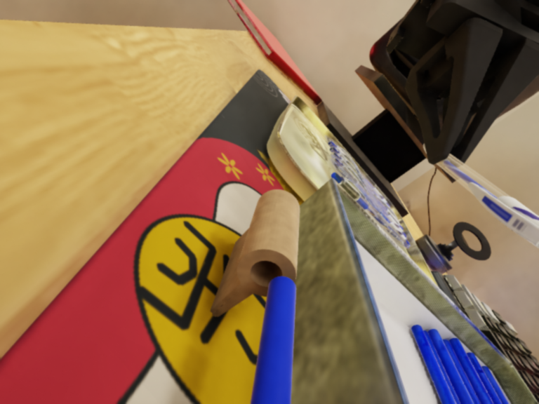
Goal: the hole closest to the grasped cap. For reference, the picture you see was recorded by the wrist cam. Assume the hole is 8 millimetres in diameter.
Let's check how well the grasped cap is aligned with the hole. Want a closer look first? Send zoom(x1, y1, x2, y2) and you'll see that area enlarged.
zoom(190, 194, 400, 404)
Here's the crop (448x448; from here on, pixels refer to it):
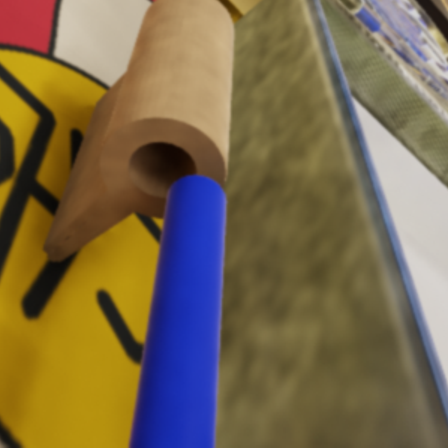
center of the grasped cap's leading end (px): (196, 195)
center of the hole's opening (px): (162, 170)
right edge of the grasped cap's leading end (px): (226, 200)
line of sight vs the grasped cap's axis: 43.8°
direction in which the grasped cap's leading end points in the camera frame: [0.11, -0.48, 0.87]
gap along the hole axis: 3.6 mm
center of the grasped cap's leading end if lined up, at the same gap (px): (158, 190)
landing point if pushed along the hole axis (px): (199, 174)
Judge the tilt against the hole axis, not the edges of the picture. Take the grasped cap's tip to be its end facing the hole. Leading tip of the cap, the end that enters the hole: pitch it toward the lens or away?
Away
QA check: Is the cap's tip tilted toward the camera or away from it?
The tip is tilted 2.7° toward the camera.
